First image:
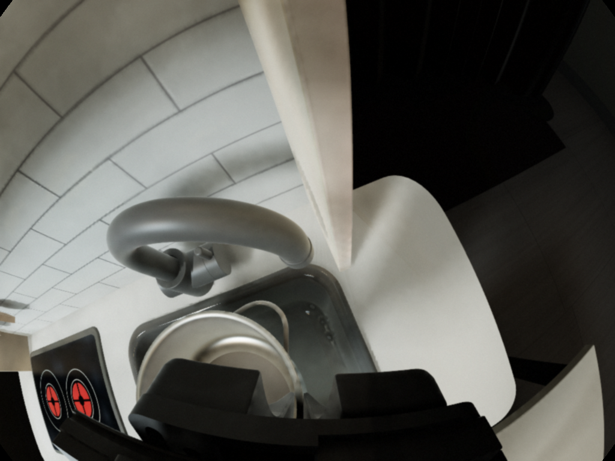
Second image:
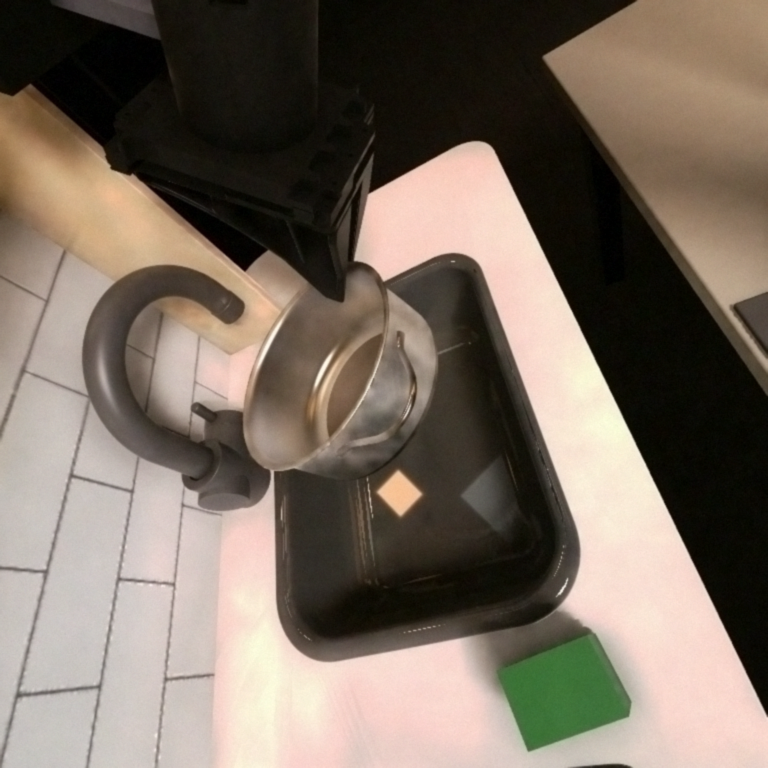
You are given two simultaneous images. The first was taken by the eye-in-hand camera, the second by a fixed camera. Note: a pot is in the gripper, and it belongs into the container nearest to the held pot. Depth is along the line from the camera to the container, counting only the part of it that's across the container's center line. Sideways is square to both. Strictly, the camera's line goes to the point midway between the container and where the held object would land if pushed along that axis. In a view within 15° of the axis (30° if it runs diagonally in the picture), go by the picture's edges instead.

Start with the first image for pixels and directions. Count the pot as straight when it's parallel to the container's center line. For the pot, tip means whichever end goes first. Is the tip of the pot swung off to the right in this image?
Yes.
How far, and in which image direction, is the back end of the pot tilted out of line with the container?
2° to the left
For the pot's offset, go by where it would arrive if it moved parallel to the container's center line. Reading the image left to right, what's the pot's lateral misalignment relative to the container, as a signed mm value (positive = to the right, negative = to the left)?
+15 mm
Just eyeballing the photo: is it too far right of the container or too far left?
It's too far right.
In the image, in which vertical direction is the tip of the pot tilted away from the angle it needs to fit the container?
Down
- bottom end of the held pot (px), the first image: [239, 401]
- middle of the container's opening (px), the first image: [233, 395]
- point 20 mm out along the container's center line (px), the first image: [223, 401]
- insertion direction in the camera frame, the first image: [0.16, 0.33, 0.93]
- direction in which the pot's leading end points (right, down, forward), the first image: [0.18, 0.58, 0.79]
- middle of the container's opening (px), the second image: [386, 427]
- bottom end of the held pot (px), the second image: [372, 393]
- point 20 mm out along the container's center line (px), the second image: [371, 416]
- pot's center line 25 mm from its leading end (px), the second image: [341, 378]
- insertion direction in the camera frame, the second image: [0.45, 0.42, 0.79]
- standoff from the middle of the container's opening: 21 mm
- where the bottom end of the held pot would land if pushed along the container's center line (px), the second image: [387, 406]
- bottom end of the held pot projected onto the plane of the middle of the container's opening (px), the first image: [249, 395]
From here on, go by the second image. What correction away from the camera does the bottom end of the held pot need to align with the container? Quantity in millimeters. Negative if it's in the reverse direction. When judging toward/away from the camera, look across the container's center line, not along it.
-10
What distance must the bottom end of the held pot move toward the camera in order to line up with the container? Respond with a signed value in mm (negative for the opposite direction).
10
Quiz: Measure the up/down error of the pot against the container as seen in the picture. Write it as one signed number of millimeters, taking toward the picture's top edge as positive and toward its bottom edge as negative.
+11 mm
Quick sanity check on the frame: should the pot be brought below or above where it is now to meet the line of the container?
Below
